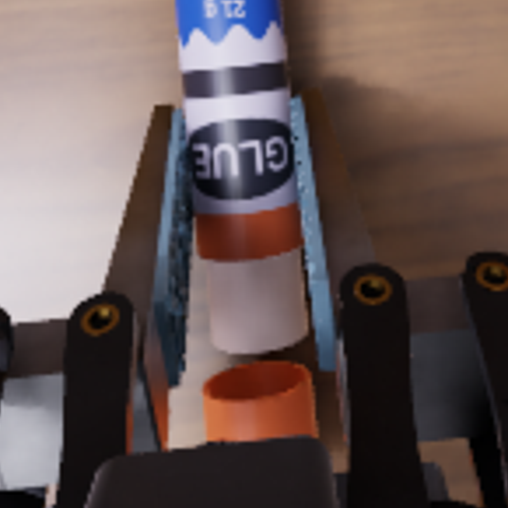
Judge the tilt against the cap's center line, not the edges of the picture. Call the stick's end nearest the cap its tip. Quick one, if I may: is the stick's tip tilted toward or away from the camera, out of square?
Away
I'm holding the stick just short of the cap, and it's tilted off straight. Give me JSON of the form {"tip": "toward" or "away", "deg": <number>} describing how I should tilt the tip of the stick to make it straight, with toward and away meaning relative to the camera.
{"tip": "toward", "deg": 3.4}
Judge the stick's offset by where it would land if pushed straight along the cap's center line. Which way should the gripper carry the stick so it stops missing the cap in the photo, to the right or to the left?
It should carry it to the left.
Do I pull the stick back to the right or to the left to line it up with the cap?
left
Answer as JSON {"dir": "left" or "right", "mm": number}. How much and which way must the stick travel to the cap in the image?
{"dir": "left", "mm": 2}
